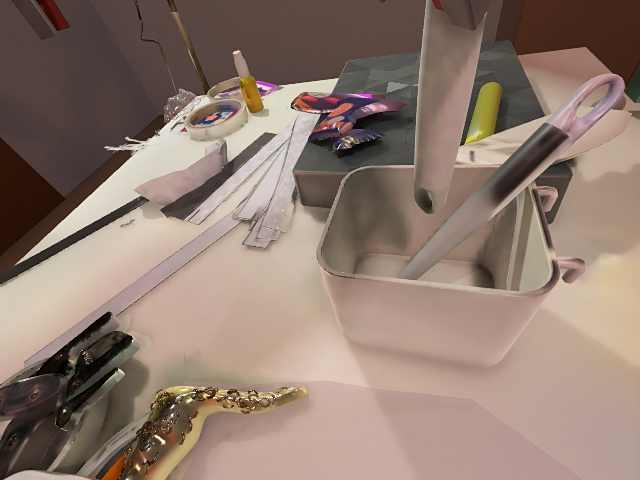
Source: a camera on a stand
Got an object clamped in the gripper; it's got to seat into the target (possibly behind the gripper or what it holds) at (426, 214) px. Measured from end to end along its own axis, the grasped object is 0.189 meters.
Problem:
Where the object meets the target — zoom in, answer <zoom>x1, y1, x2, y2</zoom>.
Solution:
<zoom>250, 0, 640, 390</zoom>
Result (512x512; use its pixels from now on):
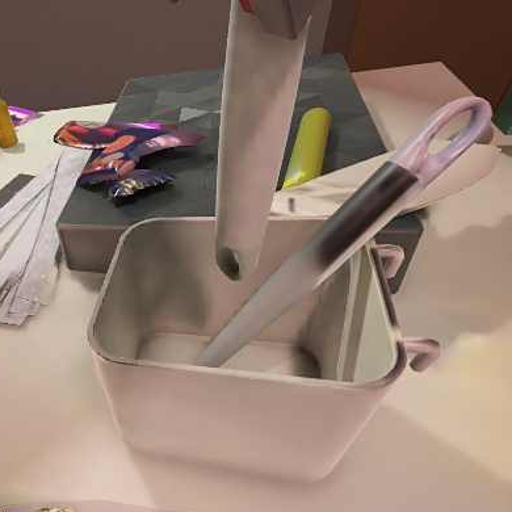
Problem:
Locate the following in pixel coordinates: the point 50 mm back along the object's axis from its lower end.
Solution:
(248, 163)
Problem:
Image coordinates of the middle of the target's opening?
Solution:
(231, 281)
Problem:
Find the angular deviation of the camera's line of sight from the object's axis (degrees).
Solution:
31°
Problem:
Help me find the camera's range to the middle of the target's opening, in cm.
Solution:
14.4 cm
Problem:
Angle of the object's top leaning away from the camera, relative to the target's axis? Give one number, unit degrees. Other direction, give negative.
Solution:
-17
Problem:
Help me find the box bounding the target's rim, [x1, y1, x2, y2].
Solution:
[84, 218, 408, 389]
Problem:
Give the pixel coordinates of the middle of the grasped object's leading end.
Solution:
(233, 273)
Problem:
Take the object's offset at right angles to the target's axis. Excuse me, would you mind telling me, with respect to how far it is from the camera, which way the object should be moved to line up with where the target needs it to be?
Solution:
Nearer the camera
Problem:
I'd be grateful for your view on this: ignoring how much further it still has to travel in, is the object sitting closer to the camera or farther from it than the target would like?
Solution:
farther
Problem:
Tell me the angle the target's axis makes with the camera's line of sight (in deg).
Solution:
46°
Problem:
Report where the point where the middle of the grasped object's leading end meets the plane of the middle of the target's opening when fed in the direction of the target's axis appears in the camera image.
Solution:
(233, 279)
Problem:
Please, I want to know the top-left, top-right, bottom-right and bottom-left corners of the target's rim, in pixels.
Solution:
(130, 220), (361, 218), (408, 389), (84, 353)
